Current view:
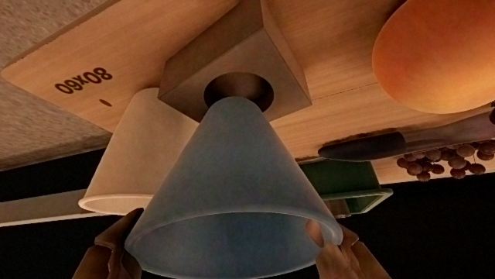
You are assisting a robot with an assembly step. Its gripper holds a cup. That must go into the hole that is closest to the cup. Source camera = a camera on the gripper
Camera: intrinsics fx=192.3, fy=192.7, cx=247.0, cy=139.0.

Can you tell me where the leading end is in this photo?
(234, 119)
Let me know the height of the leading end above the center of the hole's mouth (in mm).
10.2 mm
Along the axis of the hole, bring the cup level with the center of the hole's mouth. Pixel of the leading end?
(234, 108)
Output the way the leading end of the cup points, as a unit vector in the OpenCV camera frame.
[-0.06, -0.69, 0.73]
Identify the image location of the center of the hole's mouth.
(239, 99)
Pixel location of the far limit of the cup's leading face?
(235, 139)
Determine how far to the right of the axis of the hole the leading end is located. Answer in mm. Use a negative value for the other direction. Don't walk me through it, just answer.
-3.7
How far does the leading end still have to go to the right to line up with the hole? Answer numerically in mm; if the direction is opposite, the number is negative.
3.7
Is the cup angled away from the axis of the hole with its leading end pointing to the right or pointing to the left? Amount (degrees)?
Left, 0.7°
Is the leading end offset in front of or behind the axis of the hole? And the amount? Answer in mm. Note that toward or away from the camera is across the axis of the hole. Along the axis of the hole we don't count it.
Behind, 11.5 mm
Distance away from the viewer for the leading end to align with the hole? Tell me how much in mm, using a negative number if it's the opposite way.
-11.5
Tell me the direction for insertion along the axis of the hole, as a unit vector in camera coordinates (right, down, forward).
[-0.04, -0.88, 0.48]
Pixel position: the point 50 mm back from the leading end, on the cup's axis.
(236, 173)
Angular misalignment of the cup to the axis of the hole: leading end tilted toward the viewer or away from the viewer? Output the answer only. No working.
Away
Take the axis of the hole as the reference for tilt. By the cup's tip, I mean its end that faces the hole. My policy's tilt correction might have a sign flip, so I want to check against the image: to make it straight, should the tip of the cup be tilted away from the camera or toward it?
The tip should be tilted toward the camera.
